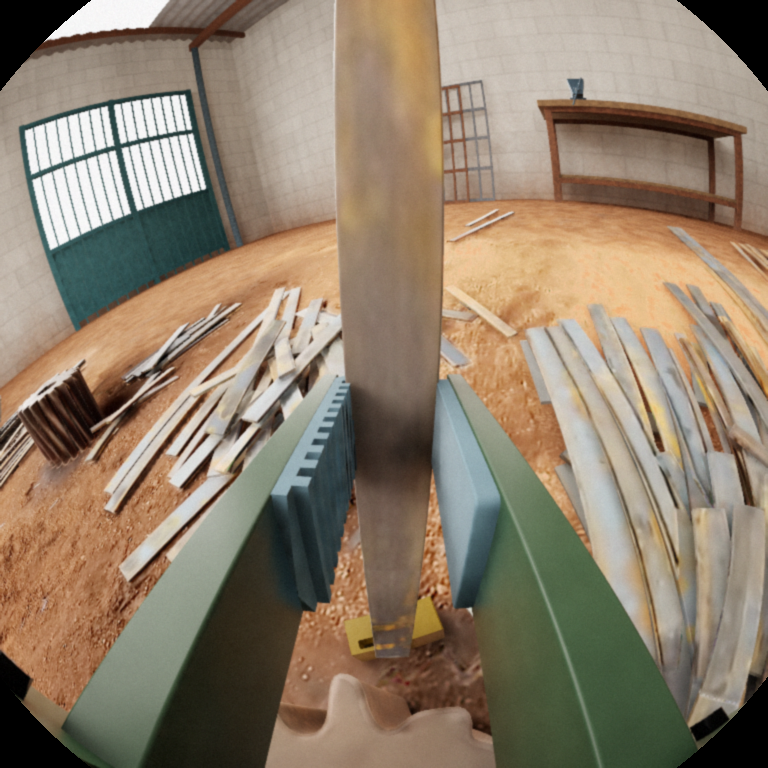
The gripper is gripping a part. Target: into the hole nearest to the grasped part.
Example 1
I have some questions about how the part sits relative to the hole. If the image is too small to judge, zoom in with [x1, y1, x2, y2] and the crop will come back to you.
[290, 570, 440, 720]
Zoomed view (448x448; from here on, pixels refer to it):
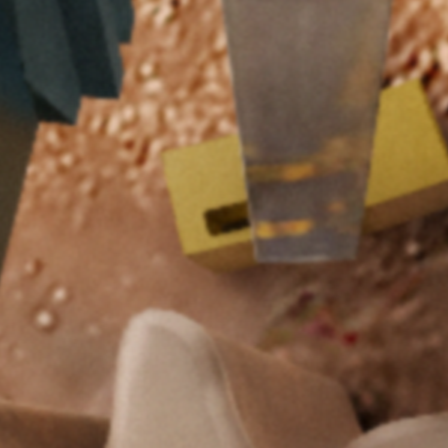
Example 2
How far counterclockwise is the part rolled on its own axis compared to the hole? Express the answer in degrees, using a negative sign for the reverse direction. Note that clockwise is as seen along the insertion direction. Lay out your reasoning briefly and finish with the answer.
Across its leading end, its midline runs from (255, 250) to (356, 246)
Matched to the hole, that would run from (257, 259) to (354, 237)
So it's rolled about 13° clockwise
So: -13
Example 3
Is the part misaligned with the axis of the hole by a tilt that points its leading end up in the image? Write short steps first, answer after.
Leading end at (305, 248)
50 mm back along its center line: (306, 168)
If it were straight, that would be at (258, 202)
The difference has a component of 33.4 px up in the image
At about 5.25 px/mm, that's 33.4 / 5.25 = 6.4 mm
Its back end leans asin(6.4 / 50) = 7° that way, so its leading end points down in the image
So: no
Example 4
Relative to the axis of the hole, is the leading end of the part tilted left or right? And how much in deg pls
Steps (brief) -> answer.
Leading end at (305, 248)
50 mm back along its center line: (306, 168)
If it were straight, that would be at (258, 202)
The difference has a component of 47.1 px right
At about 5.84 px/mm, that's 47.1 / 5.84 = 8.1 mm
Its back end leans asin(8.1 / 50) = 9° that way, so its leading end points left
So: 9° left
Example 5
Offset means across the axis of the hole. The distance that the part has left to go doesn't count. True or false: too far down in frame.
True
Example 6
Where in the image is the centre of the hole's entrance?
(252, 212)
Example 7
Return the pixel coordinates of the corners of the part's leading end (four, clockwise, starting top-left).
(255, 237), (355, 234), (356, 259), (255, 262)
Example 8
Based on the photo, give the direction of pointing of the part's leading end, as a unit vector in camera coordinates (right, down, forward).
[0.02, 0.90, 0.44]
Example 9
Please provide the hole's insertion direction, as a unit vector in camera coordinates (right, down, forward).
[0.18, 0.82, 0.54]
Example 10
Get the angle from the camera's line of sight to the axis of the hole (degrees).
17
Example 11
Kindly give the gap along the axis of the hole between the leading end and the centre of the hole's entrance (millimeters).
7.2
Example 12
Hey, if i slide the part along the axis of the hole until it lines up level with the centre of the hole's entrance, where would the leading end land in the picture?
(311, 254)
